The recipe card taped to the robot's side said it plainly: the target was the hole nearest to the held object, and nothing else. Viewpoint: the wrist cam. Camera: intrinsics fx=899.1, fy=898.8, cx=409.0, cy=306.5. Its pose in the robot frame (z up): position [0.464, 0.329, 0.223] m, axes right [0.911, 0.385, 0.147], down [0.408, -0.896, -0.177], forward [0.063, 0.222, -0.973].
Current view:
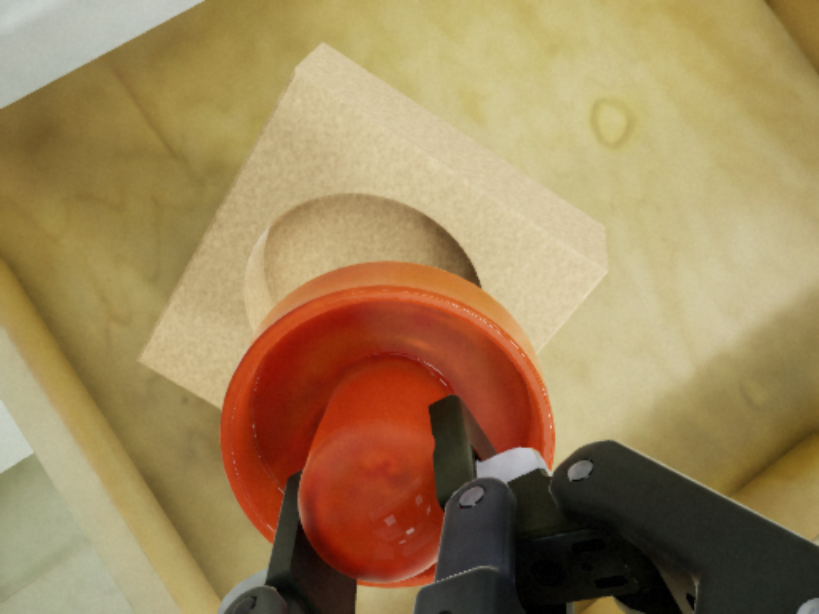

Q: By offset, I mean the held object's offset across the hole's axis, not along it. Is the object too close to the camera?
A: Yes.

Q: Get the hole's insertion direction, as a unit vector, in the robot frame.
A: [0.00, 0.68, -0.73]

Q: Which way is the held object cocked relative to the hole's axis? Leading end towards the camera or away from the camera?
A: Away

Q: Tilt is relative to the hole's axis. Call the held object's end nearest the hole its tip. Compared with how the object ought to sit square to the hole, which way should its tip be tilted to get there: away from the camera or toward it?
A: Toward it

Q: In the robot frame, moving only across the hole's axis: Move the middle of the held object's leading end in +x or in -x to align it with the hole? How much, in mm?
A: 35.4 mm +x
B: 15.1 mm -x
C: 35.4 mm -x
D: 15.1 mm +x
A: B

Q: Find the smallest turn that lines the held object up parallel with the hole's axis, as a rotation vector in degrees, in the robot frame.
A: [12, -2, -2]

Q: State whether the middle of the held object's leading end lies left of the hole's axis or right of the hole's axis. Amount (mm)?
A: Right, 16.4 mm

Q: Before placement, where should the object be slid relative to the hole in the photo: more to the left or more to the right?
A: It should be slid more to the left.

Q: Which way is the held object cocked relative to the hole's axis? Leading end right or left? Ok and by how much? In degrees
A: Left, 4 degrees

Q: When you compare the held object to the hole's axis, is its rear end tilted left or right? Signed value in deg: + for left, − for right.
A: -4
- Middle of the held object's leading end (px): (390, 408)
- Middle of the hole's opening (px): (362, 308)
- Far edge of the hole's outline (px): (330, 401)
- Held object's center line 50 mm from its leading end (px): (378, 520)
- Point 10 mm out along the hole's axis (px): (355, 324)
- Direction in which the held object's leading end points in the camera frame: [0.02, -0.32, 0.95]
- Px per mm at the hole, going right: 3.2
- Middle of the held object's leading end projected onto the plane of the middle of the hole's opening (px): (426, 289)
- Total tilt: 13 degrees
